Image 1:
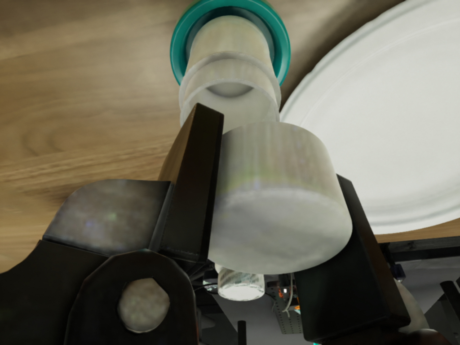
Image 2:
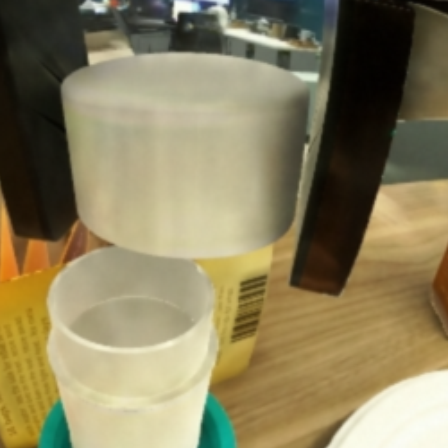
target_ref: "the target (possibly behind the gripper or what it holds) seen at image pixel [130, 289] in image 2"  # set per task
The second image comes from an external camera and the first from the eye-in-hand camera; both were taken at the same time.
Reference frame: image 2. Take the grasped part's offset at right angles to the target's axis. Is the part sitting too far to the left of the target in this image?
No
